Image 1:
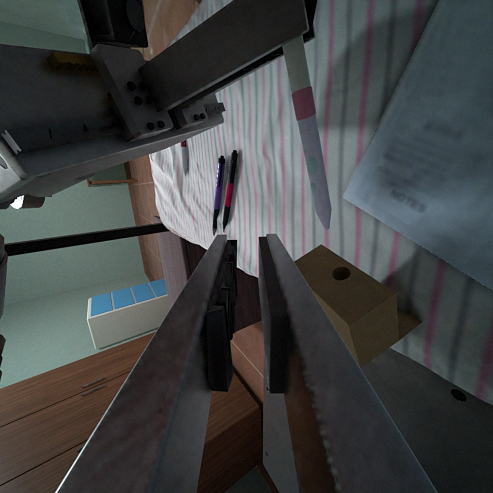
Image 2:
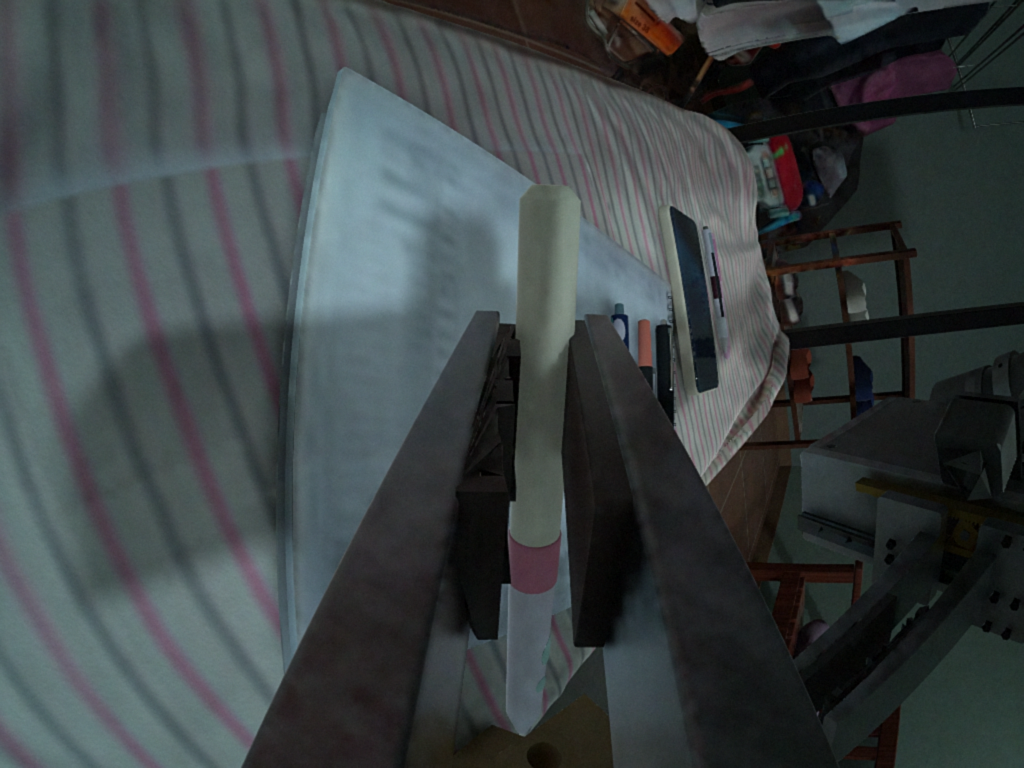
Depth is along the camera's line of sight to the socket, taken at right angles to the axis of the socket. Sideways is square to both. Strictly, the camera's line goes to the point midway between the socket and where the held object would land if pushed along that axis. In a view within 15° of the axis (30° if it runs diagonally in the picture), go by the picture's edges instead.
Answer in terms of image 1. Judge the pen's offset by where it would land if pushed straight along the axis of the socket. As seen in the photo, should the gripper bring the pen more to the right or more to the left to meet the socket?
It should bring it more to the right.
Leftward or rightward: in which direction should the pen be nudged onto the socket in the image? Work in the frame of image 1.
Rightward
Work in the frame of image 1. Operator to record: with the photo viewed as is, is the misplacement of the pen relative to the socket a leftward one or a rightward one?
Leftward
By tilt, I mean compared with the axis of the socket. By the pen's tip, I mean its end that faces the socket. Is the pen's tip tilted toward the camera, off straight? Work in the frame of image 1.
Yes.
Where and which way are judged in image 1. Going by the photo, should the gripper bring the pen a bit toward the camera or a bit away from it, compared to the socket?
A bit toward the camera, 13 mm.
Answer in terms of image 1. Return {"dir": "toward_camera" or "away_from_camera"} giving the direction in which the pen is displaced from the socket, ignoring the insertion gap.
{"dir": "away_from_camera"}
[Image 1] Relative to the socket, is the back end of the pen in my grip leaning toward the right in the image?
Yes
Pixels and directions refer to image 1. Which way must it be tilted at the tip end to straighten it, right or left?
right
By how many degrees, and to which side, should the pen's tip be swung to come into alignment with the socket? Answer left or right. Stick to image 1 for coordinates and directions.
3.6 degrees, right
